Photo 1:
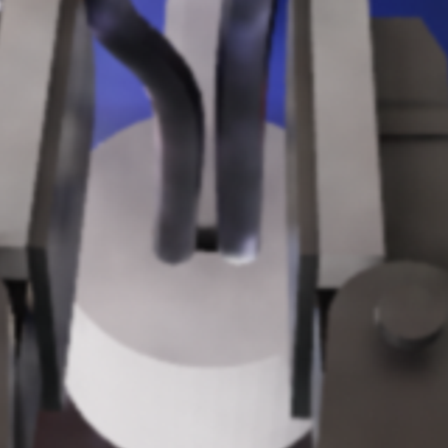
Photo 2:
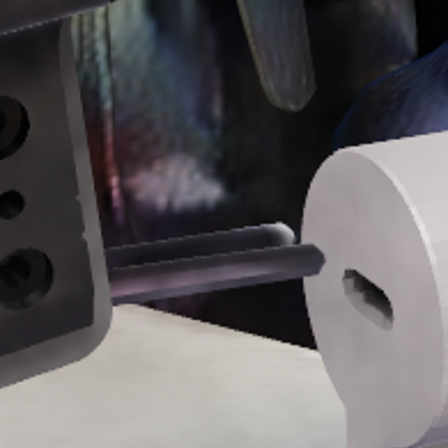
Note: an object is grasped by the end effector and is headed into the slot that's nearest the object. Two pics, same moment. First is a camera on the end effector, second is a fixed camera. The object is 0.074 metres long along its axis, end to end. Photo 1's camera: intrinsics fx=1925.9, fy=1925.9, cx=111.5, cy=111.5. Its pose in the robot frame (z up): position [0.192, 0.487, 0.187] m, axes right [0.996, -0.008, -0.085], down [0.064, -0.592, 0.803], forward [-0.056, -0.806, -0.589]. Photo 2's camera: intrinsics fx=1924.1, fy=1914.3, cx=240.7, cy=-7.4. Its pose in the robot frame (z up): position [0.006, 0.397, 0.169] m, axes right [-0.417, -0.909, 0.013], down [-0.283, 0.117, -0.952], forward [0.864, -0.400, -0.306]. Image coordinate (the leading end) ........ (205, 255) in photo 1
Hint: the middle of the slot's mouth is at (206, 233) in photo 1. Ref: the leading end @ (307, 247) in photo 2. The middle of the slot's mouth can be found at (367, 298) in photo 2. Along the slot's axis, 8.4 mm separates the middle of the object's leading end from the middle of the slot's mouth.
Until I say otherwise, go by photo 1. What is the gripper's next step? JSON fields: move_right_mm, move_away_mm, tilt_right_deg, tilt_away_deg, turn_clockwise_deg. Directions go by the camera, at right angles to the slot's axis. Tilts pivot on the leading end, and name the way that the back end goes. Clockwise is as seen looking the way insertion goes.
{"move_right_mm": -0.1, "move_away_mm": 8.4, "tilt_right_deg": 0, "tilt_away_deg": 2, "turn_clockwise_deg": 0}
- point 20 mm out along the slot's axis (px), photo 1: (212, 135)
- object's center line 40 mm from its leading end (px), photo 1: (218, 49)
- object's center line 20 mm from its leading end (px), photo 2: (150, 269)
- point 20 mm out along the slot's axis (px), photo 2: (217, 329)
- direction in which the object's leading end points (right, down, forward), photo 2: [0.91, -0.08, 0.41]
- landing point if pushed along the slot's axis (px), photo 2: (369, 235)
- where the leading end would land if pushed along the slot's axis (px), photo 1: (203, 294)
